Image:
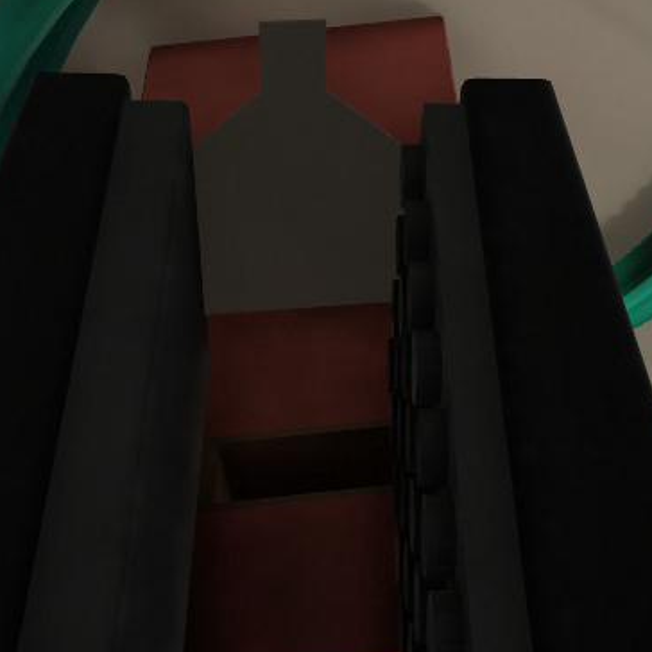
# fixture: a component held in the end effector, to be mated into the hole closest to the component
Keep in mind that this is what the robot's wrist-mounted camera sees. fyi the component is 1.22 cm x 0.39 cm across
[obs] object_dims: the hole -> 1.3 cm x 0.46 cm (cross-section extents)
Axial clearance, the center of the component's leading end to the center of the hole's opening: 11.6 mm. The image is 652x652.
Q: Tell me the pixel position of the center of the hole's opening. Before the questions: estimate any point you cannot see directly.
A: (319, 462)

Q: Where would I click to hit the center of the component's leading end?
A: (297, 328)

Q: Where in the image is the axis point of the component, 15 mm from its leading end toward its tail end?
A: (296, 111)

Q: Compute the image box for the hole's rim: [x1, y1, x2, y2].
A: [213, 422, 426, 503]

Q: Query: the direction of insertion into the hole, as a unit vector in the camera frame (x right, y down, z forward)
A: [0.08, 0.77, 0.64]

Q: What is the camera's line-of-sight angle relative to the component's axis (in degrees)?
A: 44°

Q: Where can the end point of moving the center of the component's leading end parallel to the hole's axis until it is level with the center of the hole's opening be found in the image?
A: (323, 460)

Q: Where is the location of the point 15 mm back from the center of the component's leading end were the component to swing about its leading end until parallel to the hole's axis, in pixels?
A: (254, 110)

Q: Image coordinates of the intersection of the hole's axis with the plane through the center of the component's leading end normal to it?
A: (293, 330)

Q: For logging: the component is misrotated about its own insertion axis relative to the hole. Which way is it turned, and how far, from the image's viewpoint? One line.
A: counterclockwise 5 degrees

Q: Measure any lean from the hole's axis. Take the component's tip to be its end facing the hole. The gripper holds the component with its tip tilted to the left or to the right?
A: The tip is tilted to the left.

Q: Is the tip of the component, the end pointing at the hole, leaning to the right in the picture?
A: No

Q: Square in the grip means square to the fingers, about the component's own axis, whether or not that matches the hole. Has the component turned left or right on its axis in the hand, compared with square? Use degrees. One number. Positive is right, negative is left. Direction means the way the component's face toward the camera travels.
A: 6

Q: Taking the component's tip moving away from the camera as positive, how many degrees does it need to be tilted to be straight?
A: -2°

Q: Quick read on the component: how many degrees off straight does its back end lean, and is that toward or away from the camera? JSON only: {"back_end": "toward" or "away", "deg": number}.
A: {"back_end": "toward", "deg": 2}
